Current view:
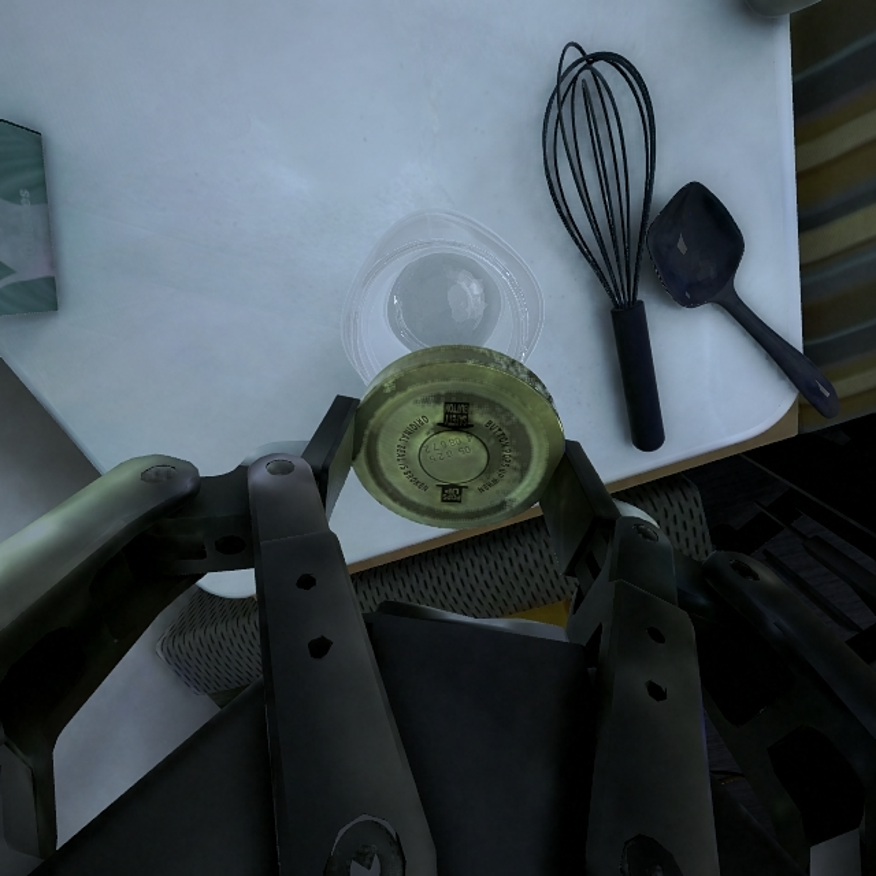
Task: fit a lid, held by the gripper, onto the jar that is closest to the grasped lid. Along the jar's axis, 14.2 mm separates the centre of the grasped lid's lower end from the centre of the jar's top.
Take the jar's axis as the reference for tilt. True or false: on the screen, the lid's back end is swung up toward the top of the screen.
False

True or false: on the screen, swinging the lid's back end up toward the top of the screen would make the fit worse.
False

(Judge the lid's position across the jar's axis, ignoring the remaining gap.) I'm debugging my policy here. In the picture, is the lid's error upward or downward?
Downward
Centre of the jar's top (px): (438, 340)
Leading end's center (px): (455, 438)
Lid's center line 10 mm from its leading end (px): (454, 458)
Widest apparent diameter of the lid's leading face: 203 px
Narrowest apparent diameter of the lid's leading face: 164 px
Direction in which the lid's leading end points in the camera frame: [0.06, -0.60, 0.80]
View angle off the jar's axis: 8.5°
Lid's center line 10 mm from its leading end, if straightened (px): (455, 451)
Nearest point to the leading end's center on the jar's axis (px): (437, 347)
